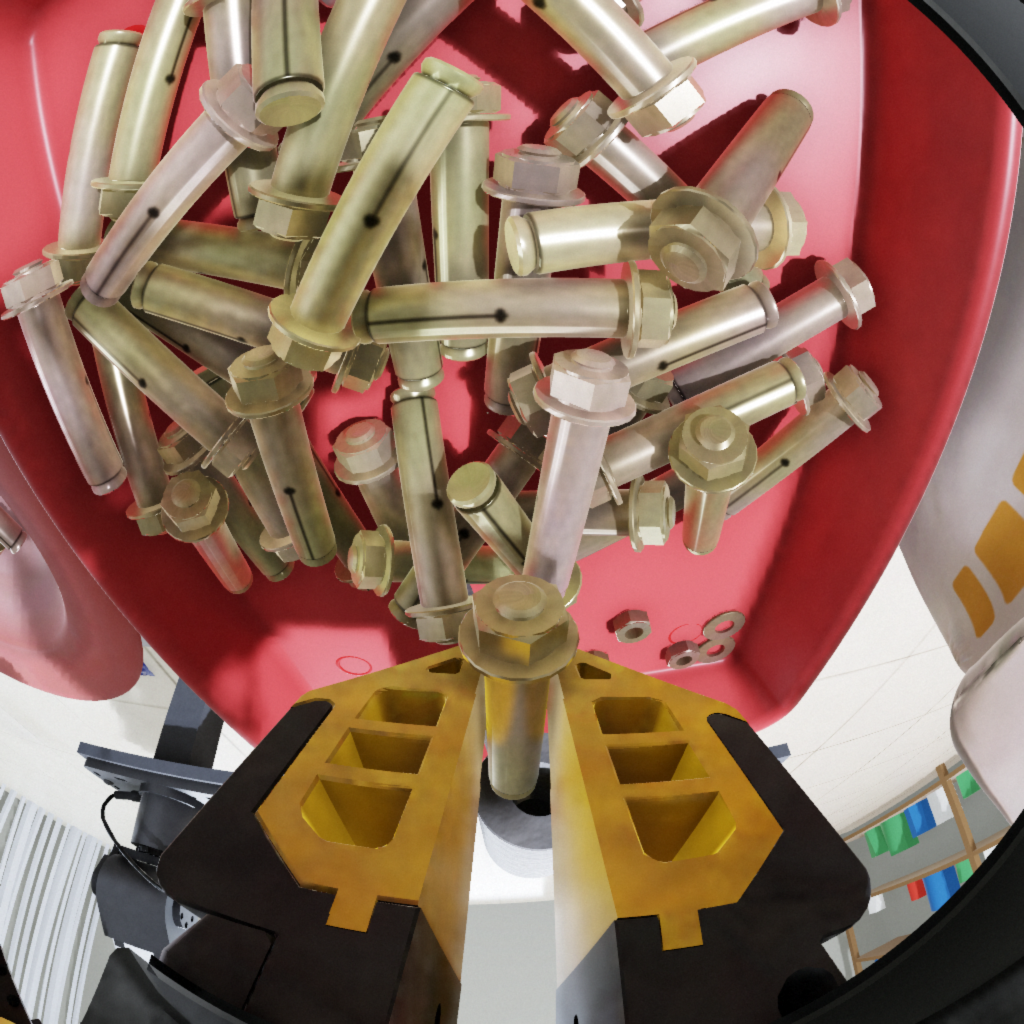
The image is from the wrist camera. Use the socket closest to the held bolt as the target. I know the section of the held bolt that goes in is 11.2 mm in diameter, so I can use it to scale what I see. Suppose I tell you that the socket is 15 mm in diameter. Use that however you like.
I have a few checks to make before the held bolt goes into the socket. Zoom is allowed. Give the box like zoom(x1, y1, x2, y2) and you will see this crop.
zoom(420, 680, 630, 890)
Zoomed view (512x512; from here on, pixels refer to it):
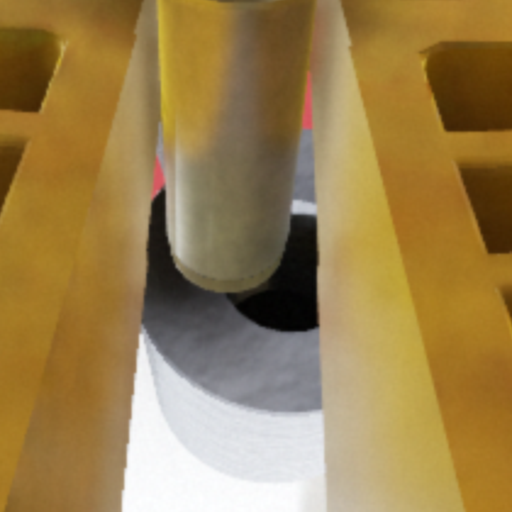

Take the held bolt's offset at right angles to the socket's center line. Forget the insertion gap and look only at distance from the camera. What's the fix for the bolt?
Move it away from the camera.

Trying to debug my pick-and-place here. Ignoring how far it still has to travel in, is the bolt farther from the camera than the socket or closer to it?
Closer

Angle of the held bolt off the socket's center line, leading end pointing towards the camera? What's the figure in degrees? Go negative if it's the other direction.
8

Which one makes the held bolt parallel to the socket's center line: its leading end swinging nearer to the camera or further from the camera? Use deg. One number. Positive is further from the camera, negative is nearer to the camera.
8

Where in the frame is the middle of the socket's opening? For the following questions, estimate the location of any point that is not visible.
(291, 265)

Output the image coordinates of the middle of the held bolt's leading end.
(227, 245)

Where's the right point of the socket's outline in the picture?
(364, 269)

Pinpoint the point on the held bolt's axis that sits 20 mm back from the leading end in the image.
(231, 142)

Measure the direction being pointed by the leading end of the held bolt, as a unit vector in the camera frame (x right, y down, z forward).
[-0.01, 0.84, 0.55]

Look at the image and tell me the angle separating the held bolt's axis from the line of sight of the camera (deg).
26

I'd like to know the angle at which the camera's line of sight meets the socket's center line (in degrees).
18

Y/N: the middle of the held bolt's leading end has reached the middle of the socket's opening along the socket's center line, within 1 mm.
No

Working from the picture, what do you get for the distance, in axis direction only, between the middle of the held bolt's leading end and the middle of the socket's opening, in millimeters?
10.9

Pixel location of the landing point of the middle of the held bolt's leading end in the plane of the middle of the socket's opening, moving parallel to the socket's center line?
(226, 278)

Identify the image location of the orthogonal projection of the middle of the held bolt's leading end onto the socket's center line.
(297, 231)

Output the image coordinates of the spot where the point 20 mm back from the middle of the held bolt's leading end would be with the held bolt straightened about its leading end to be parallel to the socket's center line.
(228, 169)

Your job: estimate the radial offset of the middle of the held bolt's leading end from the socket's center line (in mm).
6.9
